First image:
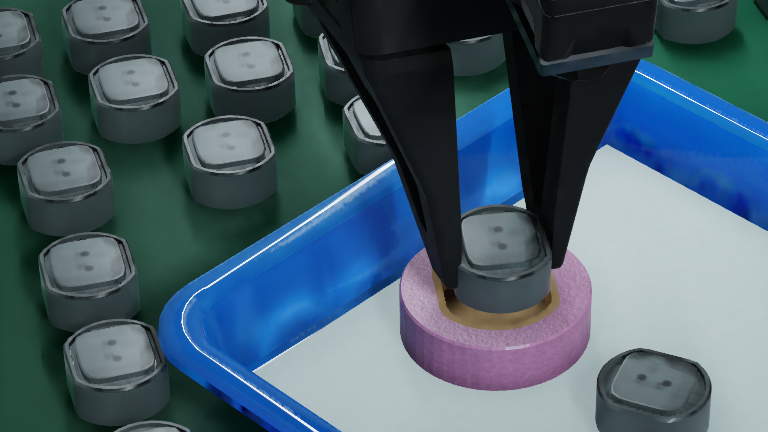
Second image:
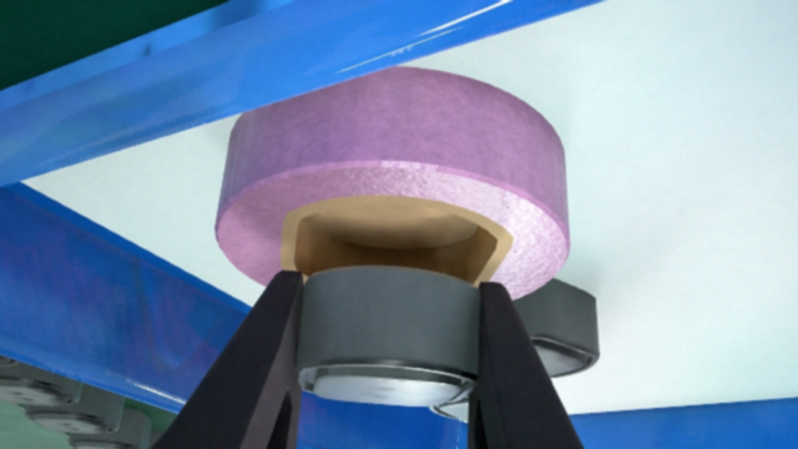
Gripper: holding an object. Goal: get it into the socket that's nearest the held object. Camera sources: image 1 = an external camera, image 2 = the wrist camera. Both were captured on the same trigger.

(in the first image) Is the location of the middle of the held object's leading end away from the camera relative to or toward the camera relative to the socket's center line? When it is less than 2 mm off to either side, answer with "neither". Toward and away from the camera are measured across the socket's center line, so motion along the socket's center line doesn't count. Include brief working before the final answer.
The first image: leading end at (499, 277), socket at (495, 285)
The second image: leading end at (390, 294), socket at (391, 255)
Let g be the gap along the axis, d the offset away from the first image's camera, and s the offset to the right in the first image
s ≈ 0.9 mm
In the first image it looks 2.0 mm out along the axis: 0.77 g + 0.63 d = 2.0
In the second image it looks 5.4 mm out along the axis: 0.91 g - 0.4 d + 0.12 s = 5.4
Solving: g = 4.7 mm, d = -2.6 mm
Final answer: Toward
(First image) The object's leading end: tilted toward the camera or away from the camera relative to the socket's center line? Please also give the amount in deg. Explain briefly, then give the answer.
Leading end at (499, 277)
10 mm back along its center line: (500, 249)
If it were straight, that would be at (499, 246)
The difference has a component of 2.0 px toward the camera
At about 2.48 px/mm, that's 2.0 / 2.48 = 0.8 mm
Its back end leans asin(0.8 / 10) = 5° that way, so its leading end points away from the camera
Final answer: Away, 5 degrees
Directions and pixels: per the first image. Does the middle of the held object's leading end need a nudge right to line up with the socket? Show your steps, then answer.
Leading end at (499, 277), socket at (495, 285)
Gap along the axis ≈ 4.7 mm
Pushed straight in, it lands at (498, 292)
Its miss has a component of 3.6 px right
Scale that way ≈ 3.94 px/mm
Offset = 3.6 / 3.94 = 0.9 mm
Final answer: No
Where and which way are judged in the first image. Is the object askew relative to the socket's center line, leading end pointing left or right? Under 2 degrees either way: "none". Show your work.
Leading end at (499, 277)
10 mm back along its center line: (500, 249)
If it were straight, that would be at (499, 246)
The difference has a component of 0.7 px right
At about 4.0 px/mm, that's 0.7 / 4.0 = 0.2 mm
Its back end leans asin(0.2 / 10) = 1° that way, so its leading end points left
Final answer: none
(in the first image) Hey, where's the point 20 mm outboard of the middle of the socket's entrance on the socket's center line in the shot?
(495, 223)
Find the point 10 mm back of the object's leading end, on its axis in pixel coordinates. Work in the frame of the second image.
(386, 365)
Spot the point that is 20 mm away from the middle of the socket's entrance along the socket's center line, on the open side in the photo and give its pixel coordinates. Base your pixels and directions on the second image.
(384, 397)
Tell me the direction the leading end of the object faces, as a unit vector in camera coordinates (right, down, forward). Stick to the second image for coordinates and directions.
[0.05, -0.93, 0.38]
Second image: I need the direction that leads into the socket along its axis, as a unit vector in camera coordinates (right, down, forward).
[0.04, -0.89, 0.45]
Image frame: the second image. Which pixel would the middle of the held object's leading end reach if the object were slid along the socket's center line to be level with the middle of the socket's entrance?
(392, 263)
